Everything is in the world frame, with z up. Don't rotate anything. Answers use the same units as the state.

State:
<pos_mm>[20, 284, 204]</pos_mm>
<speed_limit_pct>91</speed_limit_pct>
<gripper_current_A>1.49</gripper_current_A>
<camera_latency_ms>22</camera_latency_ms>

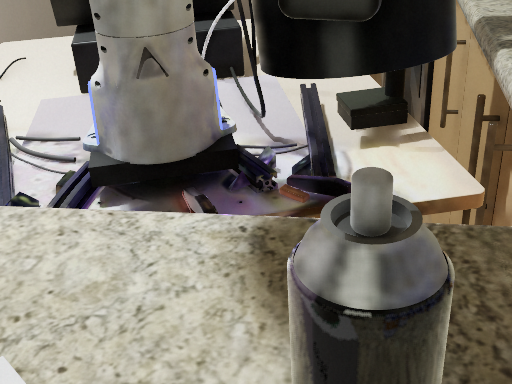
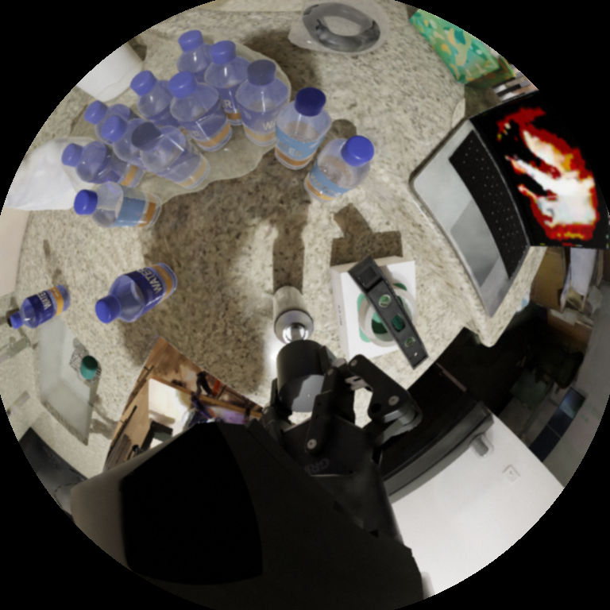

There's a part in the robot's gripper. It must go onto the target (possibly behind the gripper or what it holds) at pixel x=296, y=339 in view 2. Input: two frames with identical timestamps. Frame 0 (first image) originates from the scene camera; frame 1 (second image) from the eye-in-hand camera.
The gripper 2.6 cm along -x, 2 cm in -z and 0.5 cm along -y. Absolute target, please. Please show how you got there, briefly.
Now at [20, 284, 204]
Move by [-26, -5, -20]
x: 20 - 26 = -6
y: 284 - 5 = 279
z: 204 - 20 = 184
Answer: [-6, 279, 184]
